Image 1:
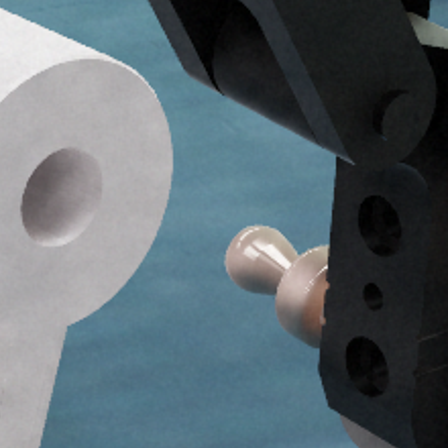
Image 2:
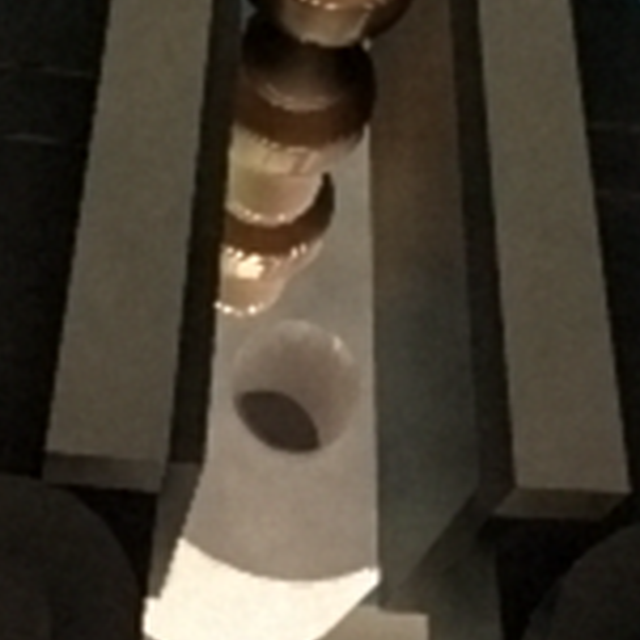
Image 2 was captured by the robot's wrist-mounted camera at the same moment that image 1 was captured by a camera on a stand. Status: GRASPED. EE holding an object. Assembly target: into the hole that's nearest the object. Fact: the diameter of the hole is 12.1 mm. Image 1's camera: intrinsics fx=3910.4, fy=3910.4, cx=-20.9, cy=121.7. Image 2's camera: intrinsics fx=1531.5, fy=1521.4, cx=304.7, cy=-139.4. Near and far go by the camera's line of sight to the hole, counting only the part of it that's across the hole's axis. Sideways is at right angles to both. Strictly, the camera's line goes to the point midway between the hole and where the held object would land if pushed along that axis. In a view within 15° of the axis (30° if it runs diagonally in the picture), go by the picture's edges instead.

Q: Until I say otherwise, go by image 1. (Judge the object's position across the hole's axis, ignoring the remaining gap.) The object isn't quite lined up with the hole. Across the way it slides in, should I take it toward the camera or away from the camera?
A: toward
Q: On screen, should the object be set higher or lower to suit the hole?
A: lower
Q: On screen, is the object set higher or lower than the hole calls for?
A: higher
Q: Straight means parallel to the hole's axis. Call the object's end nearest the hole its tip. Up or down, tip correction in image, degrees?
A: Down 3.4°
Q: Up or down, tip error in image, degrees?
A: Up 3.4°
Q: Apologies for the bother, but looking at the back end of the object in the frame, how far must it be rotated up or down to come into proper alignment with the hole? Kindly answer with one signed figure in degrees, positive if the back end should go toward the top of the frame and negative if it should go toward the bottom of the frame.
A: +3.4°
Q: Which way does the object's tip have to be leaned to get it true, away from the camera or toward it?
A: Away
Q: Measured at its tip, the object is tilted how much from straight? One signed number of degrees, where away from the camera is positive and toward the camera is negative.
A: -2.5°
